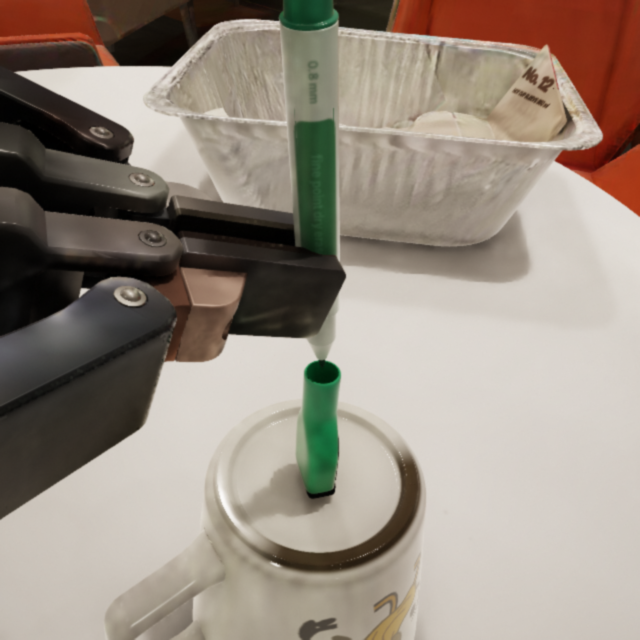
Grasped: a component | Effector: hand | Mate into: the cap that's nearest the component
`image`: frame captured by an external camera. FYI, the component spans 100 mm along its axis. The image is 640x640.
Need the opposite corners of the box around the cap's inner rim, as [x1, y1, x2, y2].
[306, 361, 338, 383]

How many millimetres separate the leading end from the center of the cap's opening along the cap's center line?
1.4 mm

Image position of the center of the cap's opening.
[322, 372]

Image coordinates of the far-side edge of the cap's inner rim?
[323, 361]

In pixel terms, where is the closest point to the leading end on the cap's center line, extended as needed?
[322, 368]

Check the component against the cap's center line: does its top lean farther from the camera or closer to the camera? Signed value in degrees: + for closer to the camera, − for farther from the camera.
8

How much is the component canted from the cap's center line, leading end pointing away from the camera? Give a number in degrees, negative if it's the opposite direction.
8

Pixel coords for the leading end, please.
[322, 367]

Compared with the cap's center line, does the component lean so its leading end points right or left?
Right

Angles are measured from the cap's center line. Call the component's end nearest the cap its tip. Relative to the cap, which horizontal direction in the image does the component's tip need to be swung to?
Left

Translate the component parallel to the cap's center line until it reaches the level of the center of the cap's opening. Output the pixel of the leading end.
[321, 371]

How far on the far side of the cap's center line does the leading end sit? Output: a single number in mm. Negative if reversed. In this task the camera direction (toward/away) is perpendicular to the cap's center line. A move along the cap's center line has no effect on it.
0.2

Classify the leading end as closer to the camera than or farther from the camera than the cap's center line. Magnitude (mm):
Farther, 0.2 mm

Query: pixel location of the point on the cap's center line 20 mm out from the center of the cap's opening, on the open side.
[327, 317]
